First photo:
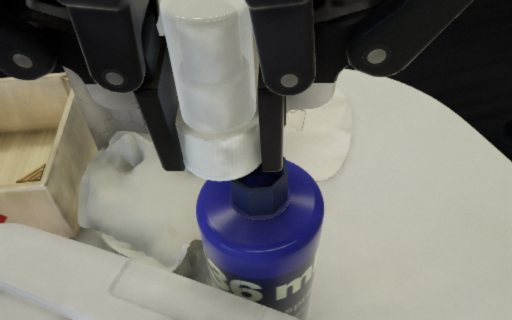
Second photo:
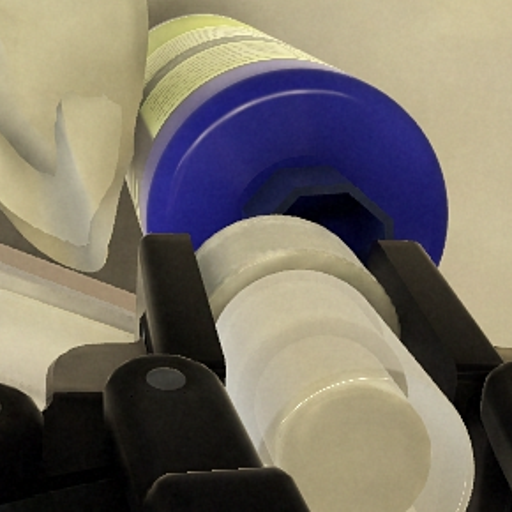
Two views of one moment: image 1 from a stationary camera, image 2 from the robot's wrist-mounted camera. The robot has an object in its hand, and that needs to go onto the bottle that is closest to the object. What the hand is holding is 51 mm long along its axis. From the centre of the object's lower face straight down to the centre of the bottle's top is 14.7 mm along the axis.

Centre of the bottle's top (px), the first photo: (258, 168)
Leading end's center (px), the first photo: (224, 149)
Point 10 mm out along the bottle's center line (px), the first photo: (257, 148)
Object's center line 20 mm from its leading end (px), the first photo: (218, 100)
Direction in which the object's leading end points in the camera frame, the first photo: [0.03, 0.68, 0.73]
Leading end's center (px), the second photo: (271, 312)
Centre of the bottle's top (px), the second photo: (326, 252)
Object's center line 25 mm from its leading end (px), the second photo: (310, 379)
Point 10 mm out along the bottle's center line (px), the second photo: (342, 270)
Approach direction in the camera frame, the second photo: [-0.05, -0.13, 0.99]
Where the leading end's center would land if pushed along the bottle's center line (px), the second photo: (253, 282)
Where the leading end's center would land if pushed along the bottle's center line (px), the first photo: (227, 178)

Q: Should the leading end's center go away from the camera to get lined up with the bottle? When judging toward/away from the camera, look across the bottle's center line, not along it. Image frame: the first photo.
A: Yes

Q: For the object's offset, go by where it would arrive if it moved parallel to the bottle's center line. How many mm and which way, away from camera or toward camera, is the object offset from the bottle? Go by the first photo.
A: 3.6 mm toward the camera.

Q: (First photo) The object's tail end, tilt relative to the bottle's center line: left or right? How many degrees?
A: 0 degrees

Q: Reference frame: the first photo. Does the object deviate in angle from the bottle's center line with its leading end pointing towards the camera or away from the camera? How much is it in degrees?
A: 0 degrees

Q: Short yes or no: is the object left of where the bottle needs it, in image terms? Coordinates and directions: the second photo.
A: Yes

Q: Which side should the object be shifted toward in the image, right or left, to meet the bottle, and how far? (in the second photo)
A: Right, 10.9 mm
